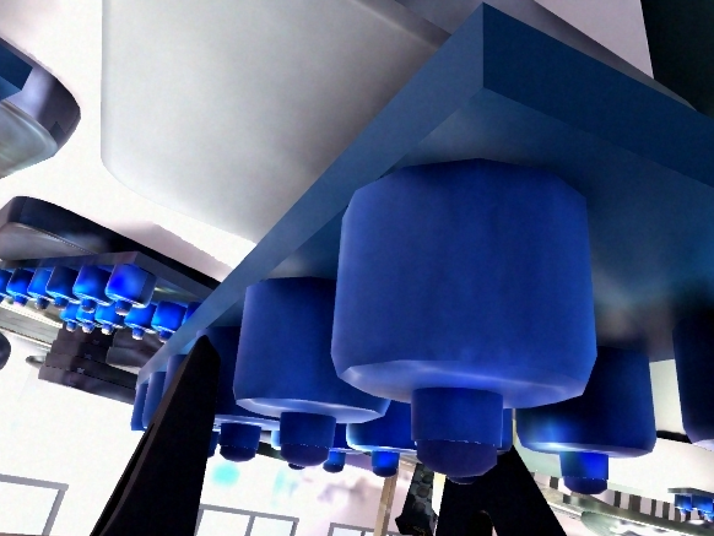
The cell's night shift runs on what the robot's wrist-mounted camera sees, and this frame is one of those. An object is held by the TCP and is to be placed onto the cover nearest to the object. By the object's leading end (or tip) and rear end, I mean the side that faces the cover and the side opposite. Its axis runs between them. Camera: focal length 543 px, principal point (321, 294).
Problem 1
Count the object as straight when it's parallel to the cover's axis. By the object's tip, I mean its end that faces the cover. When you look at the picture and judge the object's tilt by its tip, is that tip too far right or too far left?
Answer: The tip is too far left.

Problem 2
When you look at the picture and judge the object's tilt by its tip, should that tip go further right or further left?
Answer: The tip should go further right.

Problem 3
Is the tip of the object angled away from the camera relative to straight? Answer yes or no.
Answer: yes

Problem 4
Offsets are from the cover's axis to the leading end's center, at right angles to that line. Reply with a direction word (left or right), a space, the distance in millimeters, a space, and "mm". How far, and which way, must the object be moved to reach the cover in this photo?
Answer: left 8.7 mm

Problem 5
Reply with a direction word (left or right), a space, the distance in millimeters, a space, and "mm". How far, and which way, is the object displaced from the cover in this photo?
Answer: right 8.7 mm

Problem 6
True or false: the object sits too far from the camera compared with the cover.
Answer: False

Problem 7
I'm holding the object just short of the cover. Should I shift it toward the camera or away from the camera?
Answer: I should shift it away from the camera.

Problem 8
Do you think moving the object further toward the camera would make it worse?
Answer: Yes
